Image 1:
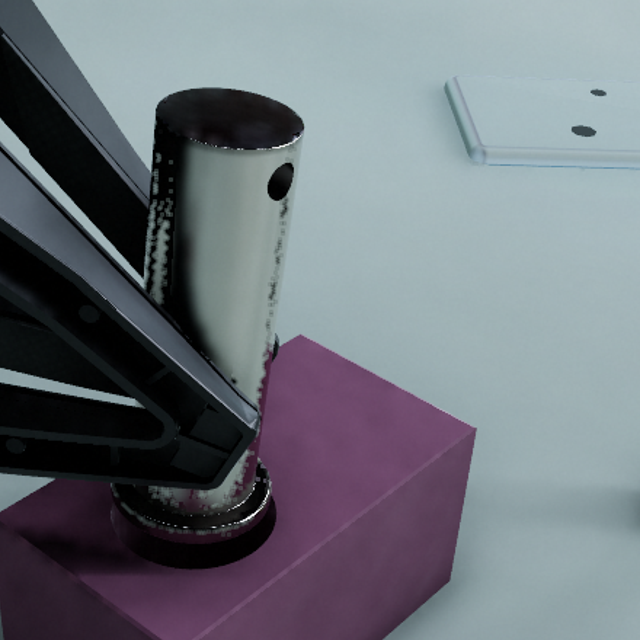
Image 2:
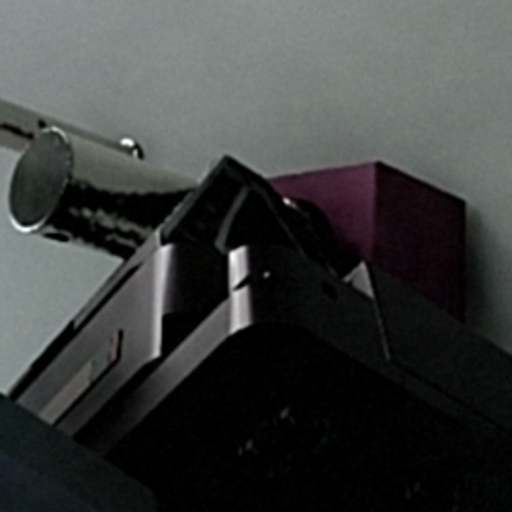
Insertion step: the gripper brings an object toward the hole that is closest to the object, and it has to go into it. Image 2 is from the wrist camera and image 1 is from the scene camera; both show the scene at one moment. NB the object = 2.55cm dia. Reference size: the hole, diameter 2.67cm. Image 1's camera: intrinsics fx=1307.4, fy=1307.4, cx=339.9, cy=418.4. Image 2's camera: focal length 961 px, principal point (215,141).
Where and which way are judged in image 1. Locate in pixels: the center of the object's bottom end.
(190,492)
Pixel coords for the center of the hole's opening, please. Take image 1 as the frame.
(194,511)
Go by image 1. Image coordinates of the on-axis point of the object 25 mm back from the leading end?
(204,363)
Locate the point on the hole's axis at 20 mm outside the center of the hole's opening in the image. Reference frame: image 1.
(195,413)
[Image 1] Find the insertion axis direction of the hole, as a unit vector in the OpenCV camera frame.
[-0.08, 0.79, 0.61]
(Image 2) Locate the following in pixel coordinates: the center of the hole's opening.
(287,255)
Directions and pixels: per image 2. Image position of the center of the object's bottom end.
(277,255)
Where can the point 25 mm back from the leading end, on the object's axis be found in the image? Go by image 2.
(195,229)
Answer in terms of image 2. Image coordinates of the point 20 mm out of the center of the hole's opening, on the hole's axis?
(229,238)
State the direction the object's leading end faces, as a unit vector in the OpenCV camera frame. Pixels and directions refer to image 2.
[0.72, 0.29, 0.62]
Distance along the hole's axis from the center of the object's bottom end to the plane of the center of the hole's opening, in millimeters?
3.7 mm
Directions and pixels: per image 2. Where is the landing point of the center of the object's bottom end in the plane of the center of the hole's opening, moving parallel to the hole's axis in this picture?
(287,258)
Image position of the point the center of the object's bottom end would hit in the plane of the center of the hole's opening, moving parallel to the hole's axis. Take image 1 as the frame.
(190,510)
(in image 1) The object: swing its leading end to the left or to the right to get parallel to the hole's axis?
right
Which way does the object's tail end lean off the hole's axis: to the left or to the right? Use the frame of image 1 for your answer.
right
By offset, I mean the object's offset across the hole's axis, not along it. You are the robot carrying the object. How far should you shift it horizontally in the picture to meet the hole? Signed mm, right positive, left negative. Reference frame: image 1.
+0.6 mm
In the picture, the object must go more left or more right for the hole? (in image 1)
More right
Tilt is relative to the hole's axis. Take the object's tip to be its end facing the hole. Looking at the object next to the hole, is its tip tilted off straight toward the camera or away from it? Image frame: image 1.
Its tip is tilted off toward the camera.
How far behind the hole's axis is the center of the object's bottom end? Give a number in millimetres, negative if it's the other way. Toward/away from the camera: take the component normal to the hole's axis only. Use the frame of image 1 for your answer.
0.4
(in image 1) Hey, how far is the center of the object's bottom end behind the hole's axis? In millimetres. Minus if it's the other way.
0.4
